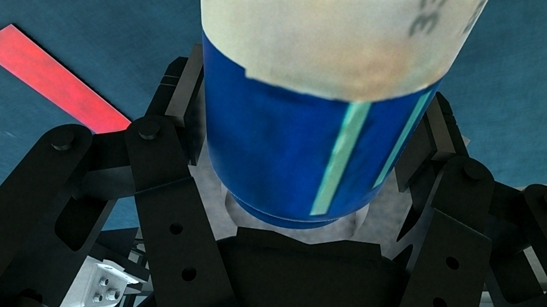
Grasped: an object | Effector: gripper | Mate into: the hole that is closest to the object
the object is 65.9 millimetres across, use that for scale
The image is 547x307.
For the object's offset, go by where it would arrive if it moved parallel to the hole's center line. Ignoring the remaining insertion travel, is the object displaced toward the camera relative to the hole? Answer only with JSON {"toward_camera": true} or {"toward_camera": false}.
{"toward_camera": true}

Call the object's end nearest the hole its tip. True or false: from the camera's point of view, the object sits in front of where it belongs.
True

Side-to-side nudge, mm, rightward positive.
2.7 mm

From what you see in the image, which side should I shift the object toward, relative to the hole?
The right

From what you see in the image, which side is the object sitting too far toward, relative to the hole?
The left

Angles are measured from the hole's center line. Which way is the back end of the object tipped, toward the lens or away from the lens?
Away from the lens
